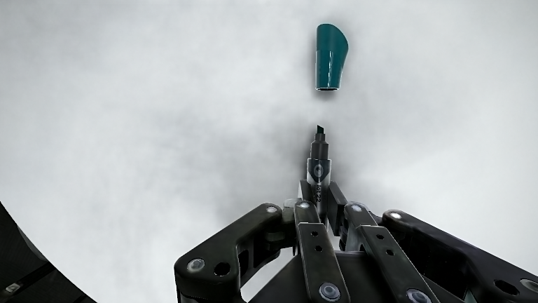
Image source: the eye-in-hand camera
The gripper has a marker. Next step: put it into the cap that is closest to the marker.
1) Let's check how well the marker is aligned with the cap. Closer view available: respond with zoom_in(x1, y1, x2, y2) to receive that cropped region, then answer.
zoom_in(270, 80, 390, 200)
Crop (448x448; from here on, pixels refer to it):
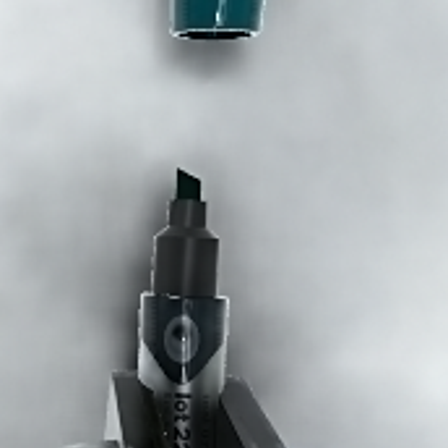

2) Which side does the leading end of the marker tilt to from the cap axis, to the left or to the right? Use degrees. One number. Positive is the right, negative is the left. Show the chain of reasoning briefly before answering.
Leading end at (185, 168)
30 mm back along its center line: (178, 325)
If it were straight, that would be at (176, 321)
The difference has a component of 2.8 px to the right
At about 5.23 px/mm, that's 2.8 / 5.23 = 0.5 mm
Its tail end leans asin(0.5 / 30) = 1° that way, so its leading end points to the left
Answer: -1

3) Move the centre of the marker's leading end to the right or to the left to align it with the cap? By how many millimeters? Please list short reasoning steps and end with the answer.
Leading end at (185, 168), cap at (215, 34)
Gap along the axis ≈ 25.1 mm
Pushed straight in, it lands at (192, 33)
Its miss has a component of 22.4 px to the left
Scale that way ≈ 5.47 px/mm
Offset = 22.4 / 5.47 = 4.1 mm
Answer: 4.1 mm right

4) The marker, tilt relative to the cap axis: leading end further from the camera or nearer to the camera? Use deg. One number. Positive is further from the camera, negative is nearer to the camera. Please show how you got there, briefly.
If it were straight, the marker would be seen about 92° from end-on
It's seen about 84° from end-on
Its tail end leans 92 - 84 = 8° nearer to the camera, so its leading end points further from the camera
Answer: +8
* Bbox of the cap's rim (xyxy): [178, 30, 252, 39]
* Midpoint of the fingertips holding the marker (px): (172, 418)
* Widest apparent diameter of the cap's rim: 75 px
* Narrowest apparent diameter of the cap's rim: 9 px
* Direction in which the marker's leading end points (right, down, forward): [0.04, -1.00, -0.02]
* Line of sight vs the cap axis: 83°
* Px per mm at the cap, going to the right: 5.5
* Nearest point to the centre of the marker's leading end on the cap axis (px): (206, 169)
